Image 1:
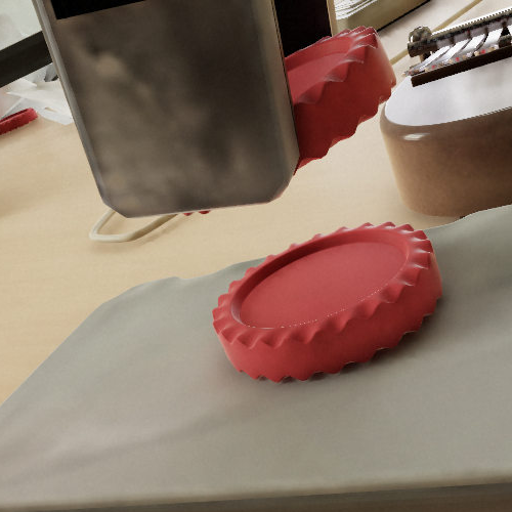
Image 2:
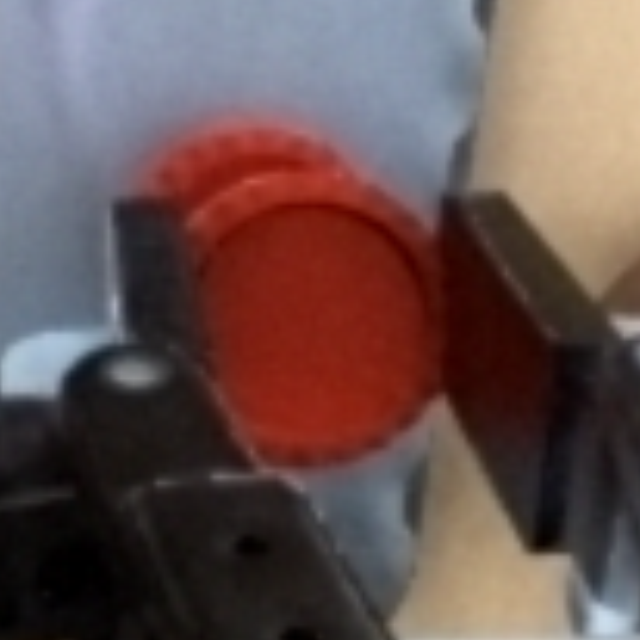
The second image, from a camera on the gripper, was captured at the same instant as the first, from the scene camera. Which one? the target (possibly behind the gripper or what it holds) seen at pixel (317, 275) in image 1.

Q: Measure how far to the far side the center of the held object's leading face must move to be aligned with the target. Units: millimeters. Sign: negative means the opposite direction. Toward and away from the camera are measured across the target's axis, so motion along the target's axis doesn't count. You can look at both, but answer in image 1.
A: -0.6
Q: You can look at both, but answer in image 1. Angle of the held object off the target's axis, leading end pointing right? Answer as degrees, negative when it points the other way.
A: 9
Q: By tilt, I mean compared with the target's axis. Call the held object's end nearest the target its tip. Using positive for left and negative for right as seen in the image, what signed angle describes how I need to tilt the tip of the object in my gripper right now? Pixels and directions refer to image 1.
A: 9°
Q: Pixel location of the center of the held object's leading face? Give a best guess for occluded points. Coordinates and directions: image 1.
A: (281,143)
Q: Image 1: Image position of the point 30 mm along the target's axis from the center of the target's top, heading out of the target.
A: (233,52)
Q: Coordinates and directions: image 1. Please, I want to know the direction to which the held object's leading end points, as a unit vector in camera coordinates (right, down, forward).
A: [0.47, 0.72, 0.51]
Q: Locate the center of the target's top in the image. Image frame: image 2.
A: (255,260)
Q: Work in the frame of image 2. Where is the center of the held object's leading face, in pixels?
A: (297,314)
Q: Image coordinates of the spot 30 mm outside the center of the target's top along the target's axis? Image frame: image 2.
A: (313,335)
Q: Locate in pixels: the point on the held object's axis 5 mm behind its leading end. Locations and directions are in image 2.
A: (306,321)
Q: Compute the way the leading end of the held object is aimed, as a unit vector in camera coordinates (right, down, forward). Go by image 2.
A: [0.02, -0.09, 1.00]
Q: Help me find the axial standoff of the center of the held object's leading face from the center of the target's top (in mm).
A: 18.2 mm
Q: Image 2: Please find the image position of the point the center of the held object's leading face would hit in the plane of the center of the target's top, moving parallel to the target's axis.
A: (264,271)
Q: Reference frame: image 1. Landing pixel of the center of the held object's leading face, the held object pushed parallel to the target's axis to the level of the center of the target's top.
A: (328,269)
